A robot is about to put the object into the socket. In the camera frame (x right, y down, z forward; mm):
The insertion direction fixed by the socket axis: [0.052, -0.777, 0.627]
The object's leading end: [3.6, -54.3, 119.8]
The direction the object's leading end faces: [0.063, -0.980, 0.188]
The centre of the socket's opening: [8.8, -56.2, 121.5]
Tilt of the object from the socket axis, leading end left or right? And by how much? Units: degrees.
Right, 1 deg

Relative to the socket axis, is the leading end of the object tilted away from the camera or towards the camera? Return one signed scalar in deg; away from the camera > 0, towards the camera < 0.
-28

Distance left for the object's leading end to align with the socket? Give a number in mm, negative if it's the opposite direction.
-5.1
